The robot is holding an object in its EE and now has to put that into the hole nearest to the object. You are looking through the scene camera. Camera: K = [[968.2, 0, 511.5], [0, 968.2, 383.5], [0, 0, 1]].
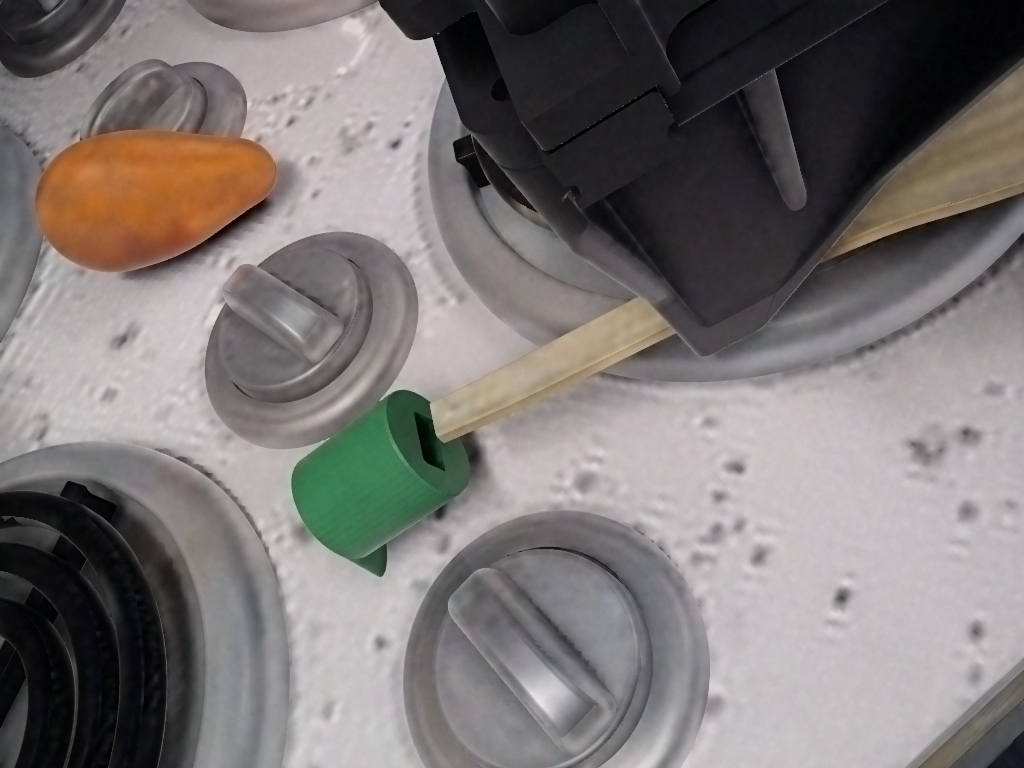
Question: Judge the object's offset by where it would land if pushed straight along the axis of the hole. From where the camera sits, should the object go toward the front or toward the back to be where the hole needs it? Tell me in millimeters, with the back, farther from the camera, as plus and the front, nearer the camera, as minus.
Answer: +1.8 mm
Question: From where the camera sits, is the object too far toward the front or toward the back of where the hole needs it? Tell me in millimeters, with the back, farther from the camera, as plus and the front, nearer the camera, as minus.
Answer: -1.8 mm
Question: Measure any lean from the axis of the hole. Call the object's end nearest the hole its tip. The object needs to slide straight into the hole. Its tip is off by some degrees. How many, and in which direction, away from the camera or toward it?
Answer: 9 degrees, toward the camera.
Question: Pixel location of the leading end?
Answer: x=436, y=422
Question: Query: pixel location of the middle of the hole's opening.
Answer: x=429, y=440
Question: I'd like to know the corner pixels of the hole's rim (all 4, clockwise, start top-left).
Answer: x=413, y=410, x=434, y=421, x=445, y=471, x=423, y=461
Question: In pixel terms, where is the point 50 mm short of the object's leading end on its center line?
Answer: x=699, y=291
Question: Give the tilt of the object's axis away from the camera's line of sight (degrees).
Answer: 72°
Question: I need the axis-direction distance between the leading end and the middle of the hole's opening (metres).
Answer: 0.0041 m
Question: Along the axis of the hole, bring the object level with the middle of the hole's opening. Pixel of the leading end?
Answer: x=419, y=434
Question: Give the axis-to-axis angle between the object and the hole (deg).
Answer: 12°
